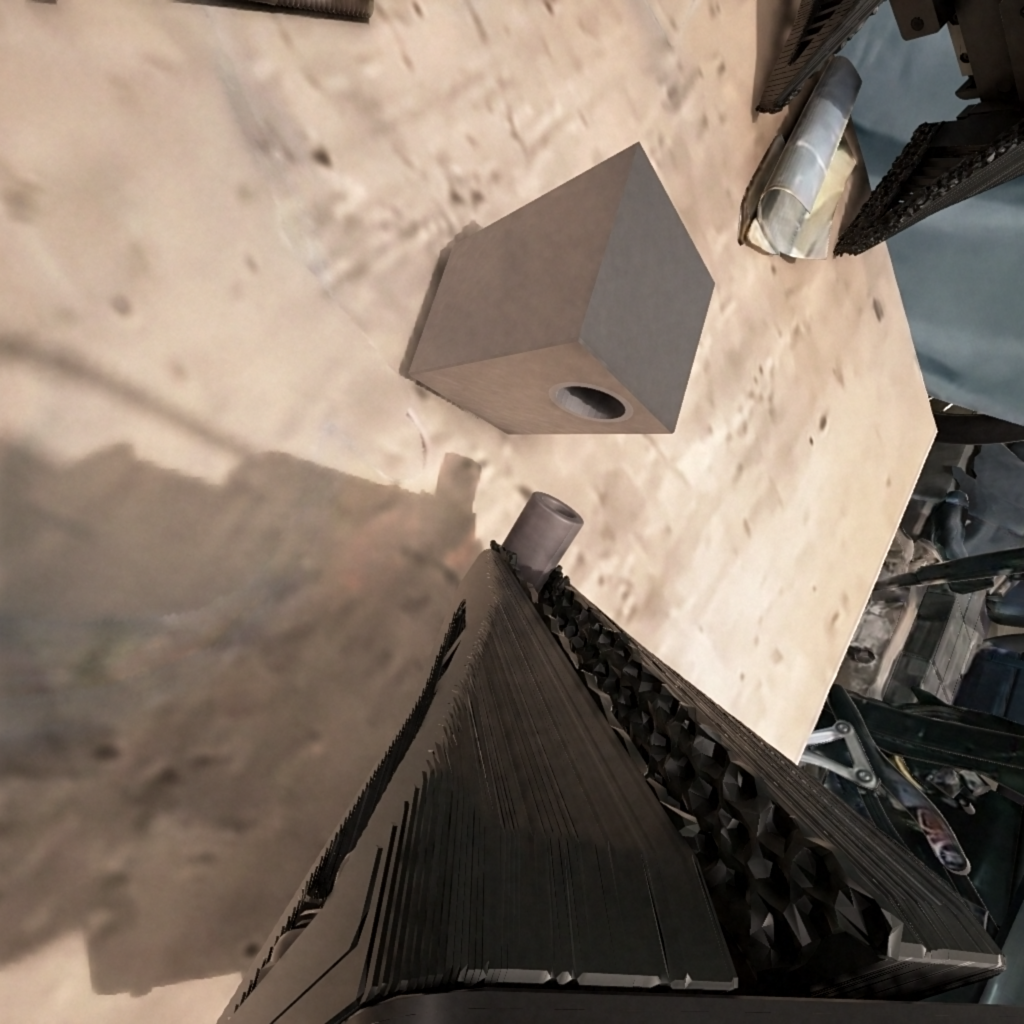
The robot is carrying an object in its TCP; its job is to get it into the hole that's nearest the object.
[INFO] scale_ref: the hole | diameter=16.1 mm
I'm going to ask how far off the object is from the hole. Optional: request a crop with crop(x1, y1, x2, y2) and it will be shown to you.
crop(410, 300, 750, 640)
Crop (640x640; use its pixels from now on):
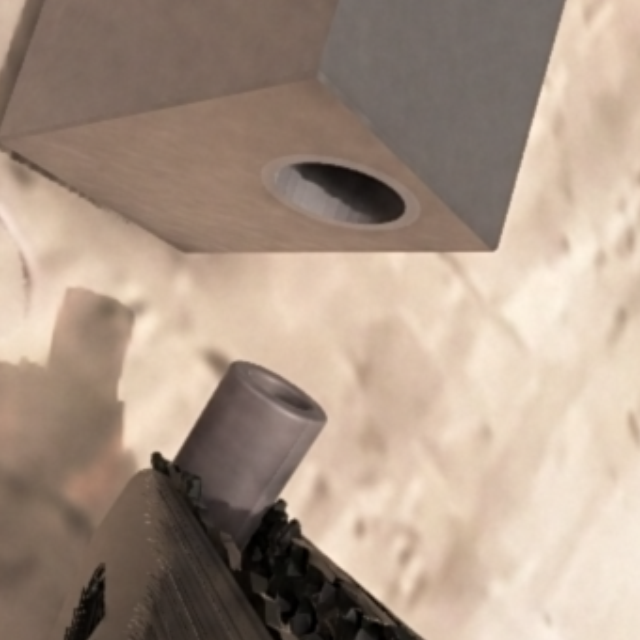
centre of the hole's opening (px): (338, 195)
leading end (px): (280, 389)
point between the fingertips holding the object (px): (184, 520)
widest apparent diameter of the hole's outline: 135 px
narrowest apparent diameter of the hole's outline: 53 px
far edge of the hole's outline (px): (331, 219)
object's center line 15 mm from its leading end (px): (218, 489)
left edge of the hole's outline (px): (274, 178)
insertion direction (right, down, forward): [0.30, -0.95, 0.11]
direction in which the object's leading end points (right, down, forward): [0.48, -0.82, -0.30]
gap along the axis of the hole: 25 mm
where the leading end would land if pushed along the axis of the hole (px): (338, 196)
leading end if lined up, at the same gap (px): (281, 388)
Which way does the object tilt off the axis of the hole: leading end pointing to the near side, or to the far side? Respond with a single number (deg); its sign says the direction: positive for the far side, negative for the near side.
-23
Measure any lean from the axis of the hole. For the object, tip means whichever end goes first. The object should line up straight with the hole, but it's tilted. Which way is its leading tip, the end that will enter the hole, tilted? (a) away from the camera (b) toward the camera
b
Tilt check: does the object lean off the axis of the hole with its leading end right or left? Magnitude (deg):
right, 15°
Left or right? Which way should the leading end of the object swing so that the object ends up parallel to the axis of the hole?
left
